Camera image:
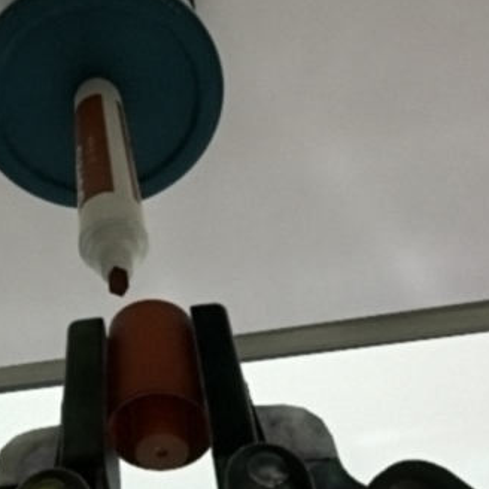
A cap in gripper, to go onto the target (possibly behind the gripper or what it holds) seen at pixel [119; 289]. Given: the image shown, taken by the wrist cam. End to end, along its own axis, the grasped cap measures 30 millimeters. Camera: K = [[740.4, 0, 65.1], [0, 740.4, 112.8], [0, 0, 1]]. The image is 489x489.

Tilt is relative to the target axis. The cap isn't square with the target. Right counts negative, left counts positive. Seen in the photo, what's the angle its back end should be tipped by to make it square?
-3.2°
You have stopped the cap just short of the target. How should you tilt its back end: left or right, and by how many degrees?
Right, 3.2°
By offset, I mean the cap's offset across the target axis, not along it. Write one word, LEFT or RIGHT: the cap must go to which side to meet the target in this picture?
LEFT
